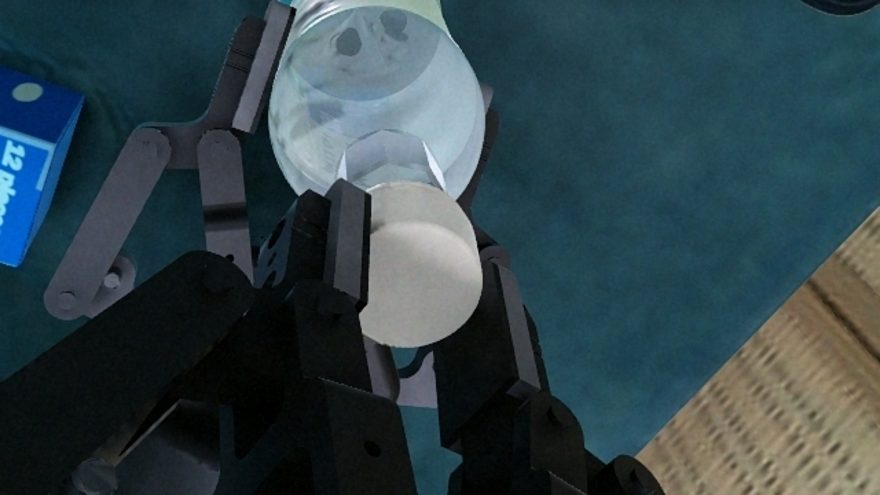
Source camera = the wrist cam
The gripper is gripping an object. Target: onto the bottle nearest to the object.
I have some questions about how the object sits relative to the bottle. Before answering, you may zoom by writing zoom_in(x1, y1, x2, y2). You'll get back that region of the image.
zoom_in(290, 80, 500, 290)
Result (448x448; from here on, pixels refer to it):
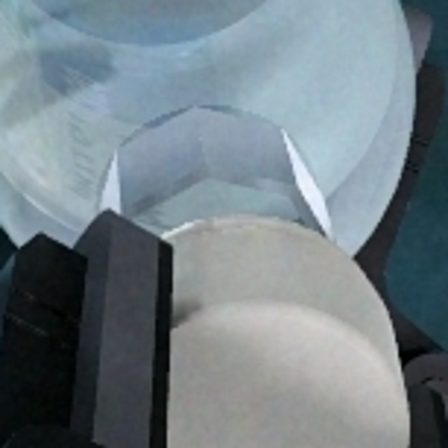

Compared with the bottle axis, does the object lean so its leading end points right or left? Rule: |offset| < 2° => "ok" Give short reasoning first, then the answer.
Leading end at (238, 345)
10 mm back along its center line: (245, 396)
If it were straight, that would be at (248, 397)
The difference has a component of 2.1 px left
At about 10.3 px/mm, that's 2.1 / 10.3 = 0.2 mm
Its tail end leans asin(0.2 / 10) = 1° that way, so its leading end points right
Final answer: ok

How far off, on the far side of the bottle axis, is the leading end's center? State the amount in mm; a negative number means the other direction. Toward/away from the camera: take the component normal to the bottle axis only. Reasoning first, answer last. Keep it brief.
Leading end at (238, 345), bottle at (220, 275)
Gap along the axis ≈ 9.3 mm
Pushed straight on, it lands at (229, 301)
Its miss has a component of 26.9 px away from the camera
Scale that way ≈ 8.29 px/mm
Offset = 26.9 / 8.29 = 3.2 mm
Final answer: +3.2
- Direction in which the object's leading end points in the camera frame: [-0.11, -0.50, 0.86]
